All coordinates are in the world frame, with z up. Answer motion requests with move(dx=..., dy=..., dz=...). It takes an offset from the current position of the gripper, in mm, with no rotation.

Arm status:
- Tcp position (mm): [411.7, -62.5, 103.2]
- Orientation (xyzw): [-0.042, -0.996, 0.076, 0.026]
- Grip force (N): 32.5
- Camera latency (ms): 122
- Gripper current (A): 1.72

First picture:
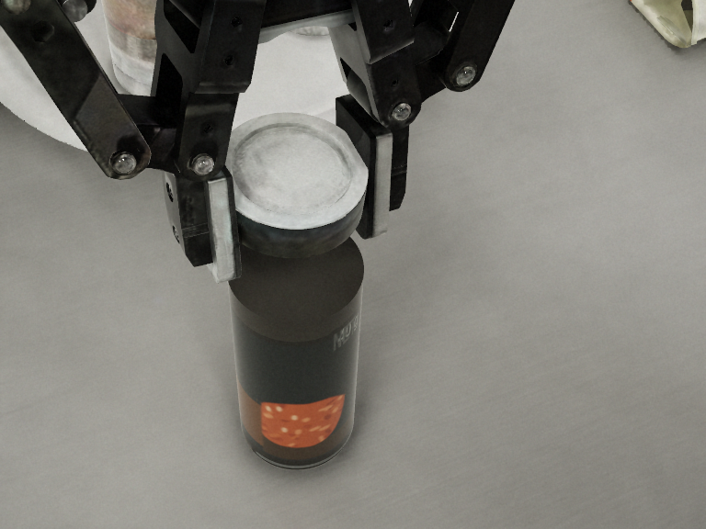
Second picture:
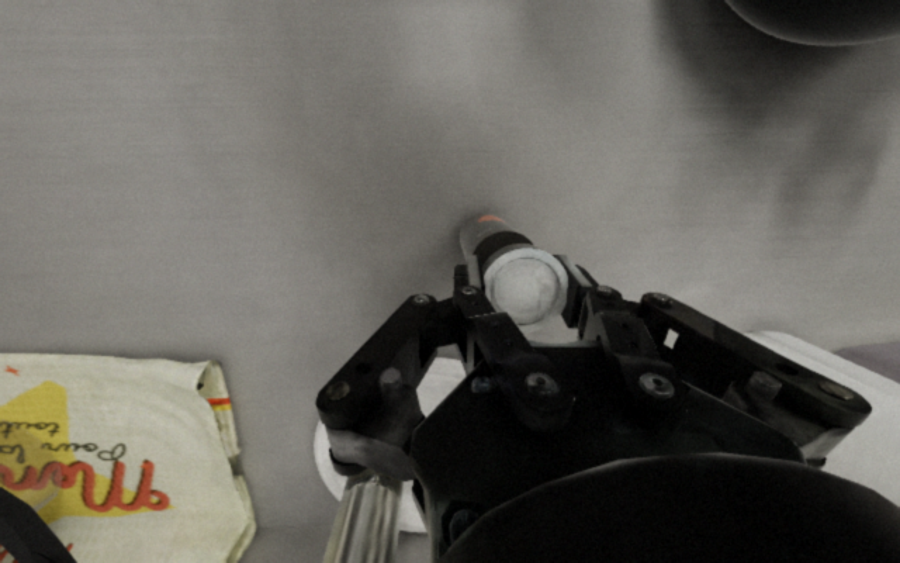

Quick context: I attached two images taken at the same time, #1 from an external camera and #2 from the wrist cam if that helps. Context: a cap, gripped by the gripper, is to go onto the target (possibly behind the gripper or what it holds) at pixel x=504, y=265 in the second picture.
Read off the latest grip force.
32.5 N

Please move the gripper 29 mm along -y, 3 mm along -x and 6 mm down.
move(dx=-3.0, dy=-29.0, dz=-6.0)
